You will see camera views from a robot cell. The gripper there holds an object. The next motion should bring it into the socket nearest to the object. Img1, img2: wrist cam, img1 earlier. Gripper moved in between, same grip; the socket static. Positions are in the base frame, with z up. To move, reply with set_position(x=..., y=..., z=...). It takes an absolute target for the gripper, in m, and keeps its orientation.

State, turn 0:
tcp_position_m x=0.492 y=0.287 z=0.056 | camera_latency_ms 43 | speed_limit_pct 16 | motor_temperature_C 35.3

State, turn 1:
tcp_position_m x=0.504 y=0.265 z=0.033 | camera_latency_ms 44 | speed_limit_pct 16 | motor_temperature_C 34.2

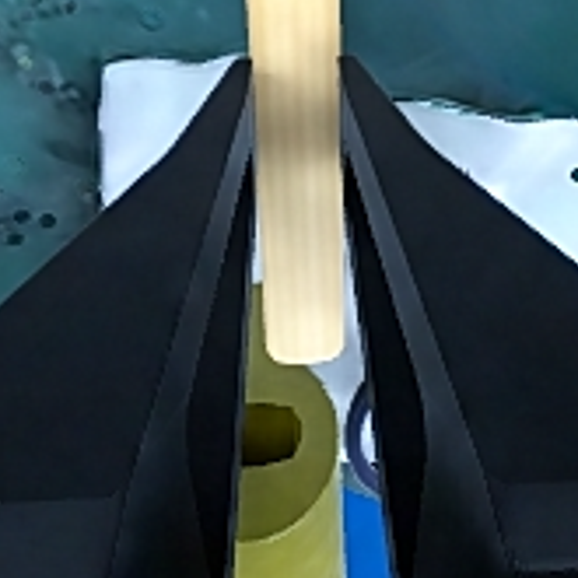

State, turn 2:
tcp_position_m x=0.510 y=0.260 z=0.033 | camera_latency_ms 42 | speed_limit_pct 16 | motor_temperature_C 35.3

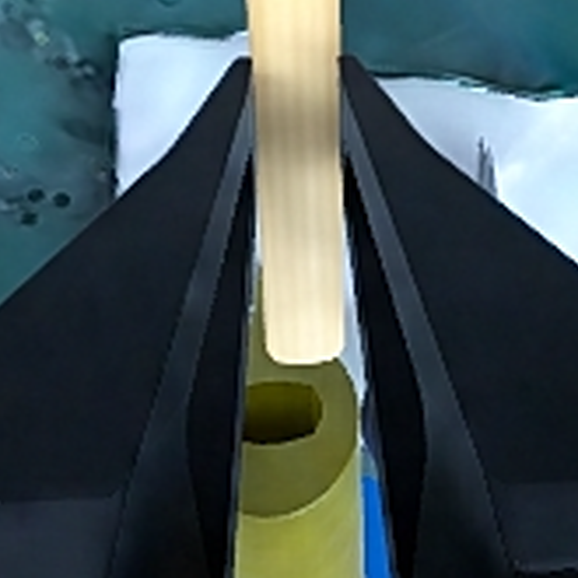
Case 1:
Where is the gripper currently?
x=0.510 y=0.260 z=0.033
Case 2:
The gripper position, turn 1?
x=0.504 y=0.265 z=0.033
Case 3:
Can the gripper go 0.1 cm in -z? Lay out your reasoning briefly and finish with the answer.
Now at x=0.510 y=0.260 z=0.033
Move by x=0.000 y=0.000 z=-0.001
x: 0.510 + 0.000 = 0.510
y: 0.260 + 0.000 = 0.260
z: 0.033 - 0.001 = 0.032
Answer: set_position(x=0.510, y=0.260, z=0.032)
